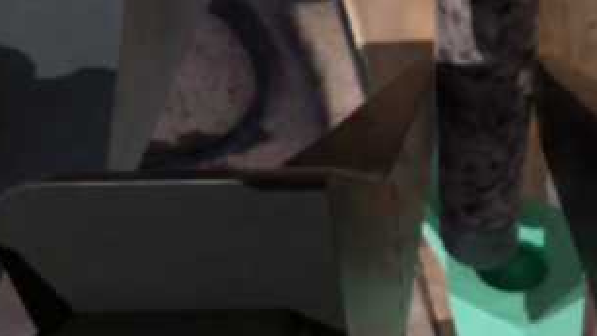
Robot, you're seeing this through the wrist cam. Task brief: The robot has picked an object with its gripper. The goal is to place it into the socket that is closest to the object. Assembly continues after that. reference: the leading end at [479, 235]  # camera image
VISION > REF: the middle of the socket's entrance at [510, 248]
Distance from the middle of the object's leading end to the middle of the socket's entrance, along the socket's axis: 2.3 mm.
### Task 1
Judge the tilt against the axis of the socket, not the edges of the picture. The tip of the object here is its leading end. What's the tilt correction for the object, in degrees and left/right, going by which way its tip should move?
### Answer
6.5° right
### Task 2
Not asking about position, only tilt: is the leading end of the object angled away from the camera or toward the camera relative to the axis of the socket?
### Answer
toward
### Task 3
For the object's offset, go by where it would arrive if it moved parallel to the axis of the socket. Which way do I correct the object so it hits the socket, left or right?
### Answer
right
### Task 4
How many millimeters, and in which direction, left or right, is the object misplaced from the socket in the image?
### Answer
8 mm, left
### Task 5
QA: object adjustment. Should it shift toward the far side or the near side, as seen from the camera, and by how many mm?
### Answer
Near side, 3 mm
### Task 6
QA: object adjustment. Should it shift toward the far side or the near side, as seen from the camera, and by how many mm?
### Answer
Near side, 3 mm
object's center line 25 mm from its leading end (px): [480, 168]
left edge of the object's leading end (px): [439, 236]
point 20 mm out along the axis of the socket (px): [506, 205]
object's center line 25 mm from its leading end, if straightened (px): [471, 180]
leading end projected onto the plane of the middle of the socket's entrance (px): [480, 240]
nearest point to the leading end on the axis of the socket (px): [509, 244]
